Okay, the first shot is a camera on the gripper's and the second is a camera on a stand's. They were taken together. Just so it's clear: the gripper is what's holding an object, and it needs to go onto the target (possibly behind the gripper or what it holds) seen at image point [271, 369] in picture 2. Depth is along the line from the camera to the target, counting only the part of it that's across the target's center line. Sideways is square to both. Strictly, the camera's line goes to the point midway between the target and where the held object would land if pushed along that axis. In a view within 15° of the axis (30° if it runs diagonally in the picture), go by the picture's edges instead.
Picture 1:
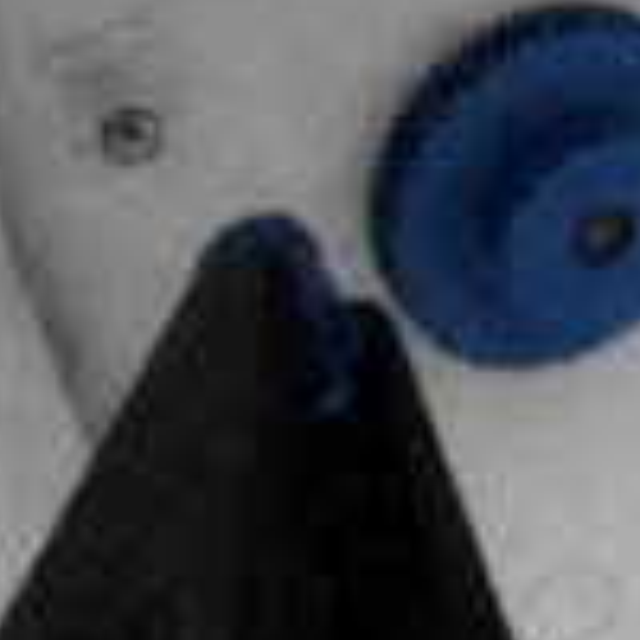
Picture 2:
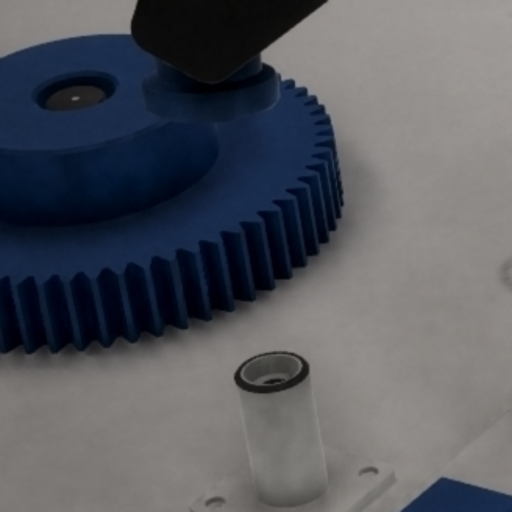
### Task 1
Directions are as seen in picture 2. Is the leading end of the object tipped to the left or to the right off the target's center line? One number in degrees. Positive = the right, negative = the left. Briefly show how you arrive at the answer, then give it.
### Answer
Leading end at (212, 105)
10 mm back along its center line: (205, 15)
If it were straight, that would be at (196, 22)
The difference has a component of 9.2 px to the right
At about 9.36 px/mm, that's 9.2 / 9.36 = 1.0 mm
Its rear end leans asin(1.0 / 10) = 6° that way, so its leading end points to the left
=> -6
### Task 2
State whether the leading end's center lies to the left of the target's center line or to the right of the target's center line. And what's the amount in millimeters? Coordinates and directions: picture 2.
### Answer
1.2 mm left
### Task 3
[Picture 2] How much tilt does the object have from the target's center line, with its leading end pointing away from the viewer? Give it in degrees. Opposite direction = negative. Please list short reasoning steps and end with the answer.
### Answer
Leading end at (212, 105)
10 mm back along its center line: (205, 15)
If it were straight, that would be at (196, 22)
The difference has a component of 6.5 px away from the viewer
At about 3.83 px/mm, that's 6.5 / 3.83 = 1.7 mm
Its rear end leans asin(1.7 / 10) = 10° that way, so its leading end points toward the viewer
=> -10
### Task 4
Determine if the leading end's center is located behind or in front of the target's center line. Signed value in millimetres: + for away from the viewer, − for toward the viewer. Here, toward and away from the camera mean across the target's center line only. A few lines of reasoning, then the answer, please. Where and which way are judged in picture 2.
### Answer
Picture 2: leading end at (212, 105), target at (271, 369)
Picture 1: leading end at (251, 262), target at (132, 138)
Let g be the gap along the axis, d the offset away from picture 2's camera, and s the offset to the right in picture 2
s ≈ -1.2 mm
In picture 2 it looks 29.3 mm out along the axis: 0.87 g + 0.49 d = 29.3
In picture 1 it looks 5.3 mm across the axis (right is positive): 0.56 d - 0.83 s = 5.3
Solving: g = 29.3 mm, d = 7.7 mm
=> 7.7
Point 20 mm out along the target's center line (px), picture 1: (170, 208)
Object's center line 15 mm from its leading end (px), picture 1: (306, 351)
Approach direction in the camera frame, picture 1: [-0.30, -0.36, 0.88]
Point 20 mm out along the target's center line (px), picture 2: (242, 210)
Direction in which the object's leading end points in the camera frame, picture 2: [0.03, 0.93, 0.36]
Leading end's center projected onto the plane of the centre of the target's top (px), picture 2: (254, 337)
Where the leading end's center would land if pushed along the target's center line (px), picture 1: (186, 154)
